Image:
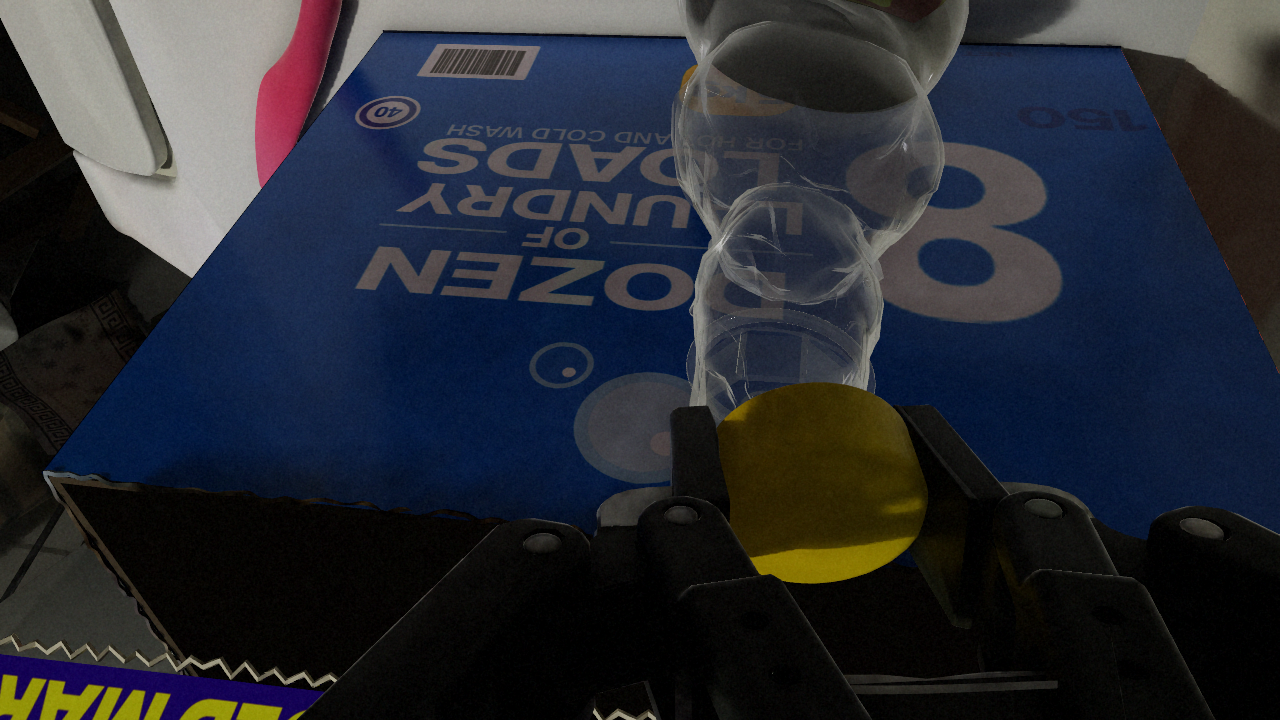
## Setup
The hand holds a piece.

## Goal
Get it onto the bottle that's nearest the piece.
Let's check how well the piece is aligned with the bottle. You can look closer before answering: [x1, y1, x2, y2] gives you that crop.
[540, 180, 1030, 670]
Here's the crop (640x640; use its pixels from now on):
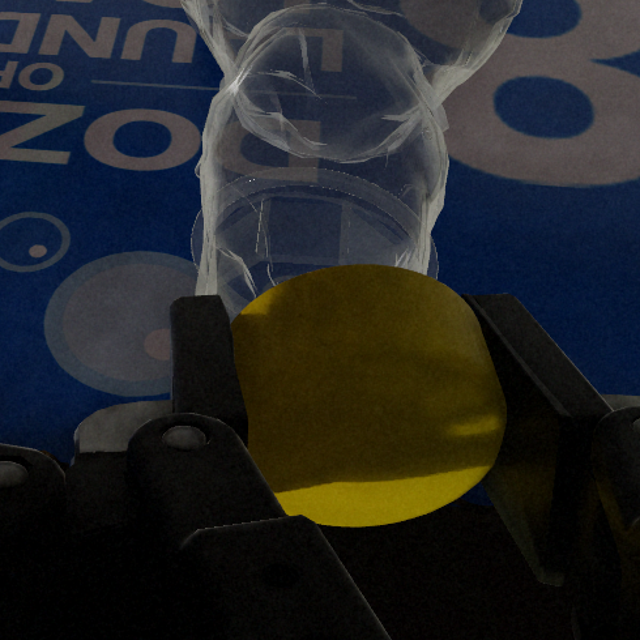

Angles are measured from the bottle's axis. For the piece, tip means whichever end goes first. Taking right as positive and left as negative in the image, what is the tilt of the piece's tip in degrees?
-11°

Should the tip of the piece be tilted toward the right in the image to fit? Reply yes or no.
yes

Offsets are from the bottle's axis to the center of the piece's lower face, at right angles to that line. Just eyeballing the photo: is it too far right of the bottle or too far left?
It's too far right.

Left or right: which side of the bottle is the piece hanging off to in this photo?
right

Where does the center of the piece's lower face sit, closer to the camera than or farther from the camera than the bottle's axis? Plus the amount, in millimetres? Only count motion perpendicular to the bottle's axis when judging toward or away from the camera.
1.0 mm closer

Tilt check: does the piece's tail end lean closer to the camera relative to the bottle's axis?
yes

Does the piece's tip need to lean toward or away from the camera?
It needs to lean toward the camera.
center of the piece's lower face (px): (348, 359)
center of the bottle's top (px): (299, 330)
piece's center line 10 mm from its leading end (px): (361, 416)
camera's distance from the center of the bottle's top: 17.2 cm
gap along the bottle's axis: 5.4 mm
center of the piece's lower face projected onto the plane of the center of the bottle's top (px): (350, 329)
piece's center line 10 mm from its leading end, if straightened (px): (345, 418)
